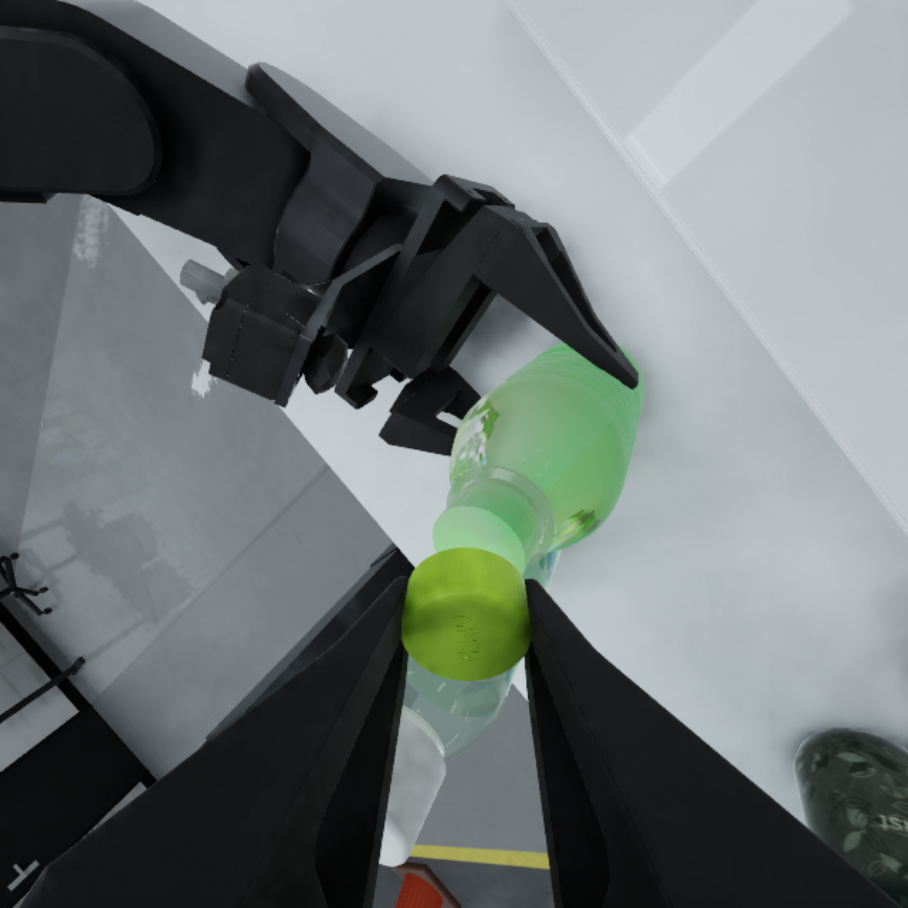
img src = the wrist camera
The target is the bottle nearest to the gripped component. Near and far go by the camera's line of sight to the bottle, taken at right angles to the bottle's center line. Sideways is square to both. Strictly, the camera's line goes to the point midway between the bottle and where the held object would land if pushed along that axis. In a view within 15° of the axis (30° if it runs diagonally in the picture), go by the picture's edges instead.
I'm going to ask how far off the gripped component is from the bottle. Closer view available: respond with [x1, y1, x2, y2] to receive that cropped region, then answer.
[360, 440, 580, 660]
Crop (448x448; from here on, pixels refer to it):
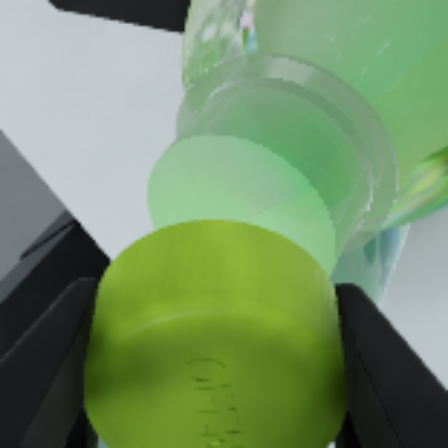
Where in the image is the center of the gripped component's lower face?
(216, 316)
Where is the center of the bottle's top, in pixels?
(236, 224)
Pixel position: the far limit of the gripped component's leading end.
(172, 394)
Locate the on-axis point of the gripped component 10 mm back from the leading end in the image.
(214, 381)
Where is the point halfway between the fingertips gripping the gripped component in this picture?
(216, 319)
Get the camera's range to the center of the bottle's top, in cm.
11.0 cm
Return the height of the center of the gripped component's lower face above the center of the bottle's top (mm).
6 mm
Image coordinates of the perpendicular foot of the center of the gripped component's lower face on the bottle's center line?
(217, 253)
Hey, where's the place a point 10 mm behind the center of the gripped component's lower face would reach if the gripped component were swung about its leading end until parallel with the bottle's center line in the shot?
(181, 374)
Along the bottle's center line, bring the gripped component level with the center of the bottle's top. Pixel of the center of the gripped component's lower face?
(235, 286)
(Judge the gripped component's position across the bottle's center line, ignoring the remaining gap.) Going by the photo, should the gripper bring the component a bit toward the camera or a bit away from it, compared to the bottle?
A bit toward the camera, 9 mm.
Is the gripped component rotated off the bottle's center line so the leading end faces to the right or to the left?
left
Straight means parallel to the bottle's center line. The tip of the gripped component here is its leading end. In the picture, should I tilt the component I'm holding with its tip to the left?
No
